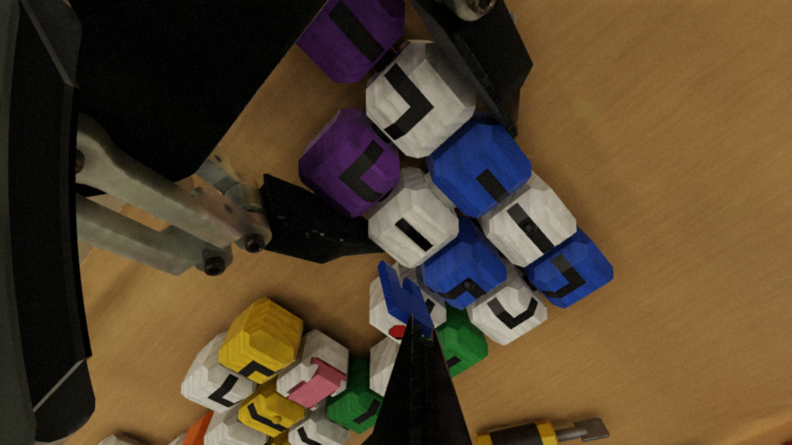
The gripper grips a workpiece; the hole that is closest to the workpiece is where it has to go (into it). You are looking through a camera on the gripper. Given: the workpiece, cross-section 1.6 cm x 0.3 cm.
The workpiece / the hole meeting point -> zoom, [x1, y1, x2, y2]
[300, 200, 490, 390]
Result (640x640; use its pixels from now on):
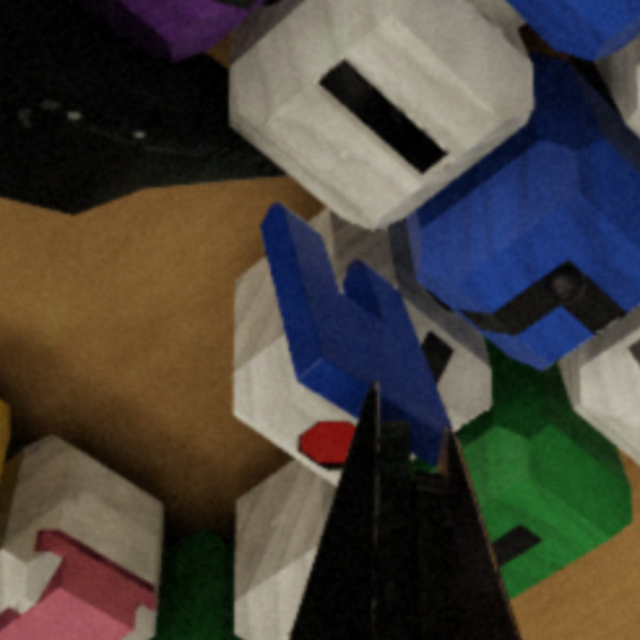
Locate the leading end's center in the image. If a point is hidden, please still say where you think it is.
[326, 242]
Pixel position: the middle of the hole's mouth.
[384, 121]
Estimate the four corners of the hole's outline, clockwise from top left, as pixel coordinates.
[317, 84], [344, 62], [448, 156], [422, 177]
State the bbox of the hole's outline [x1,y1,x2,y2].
[317, 62, 448, 177]
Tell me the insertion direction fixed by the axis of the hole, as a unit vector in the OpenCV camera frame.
[-0.05, -0.50, 0.87]
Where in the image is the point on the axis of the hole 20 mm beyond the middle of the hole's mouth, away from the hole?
[405, 236]
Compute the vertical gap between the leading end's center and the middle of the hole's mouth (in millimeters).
20 mm
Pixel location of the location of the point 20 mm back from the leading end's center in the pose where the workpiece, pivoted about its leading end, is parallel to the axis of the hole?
[339, 402]
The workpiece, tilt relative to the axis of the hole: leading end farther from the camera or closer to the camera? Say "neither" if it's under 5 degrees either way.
neither
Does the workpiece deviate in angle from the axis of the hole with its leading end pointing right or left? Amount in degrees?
Left, 8.0 degrees
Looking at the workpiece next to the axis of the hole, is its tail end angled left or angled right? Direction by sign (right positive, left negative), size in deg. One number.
8.0
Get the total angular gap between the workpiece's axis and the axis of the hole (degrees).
8.0 degrees
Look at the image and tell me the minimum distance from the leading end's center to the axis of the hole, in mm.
7 mm
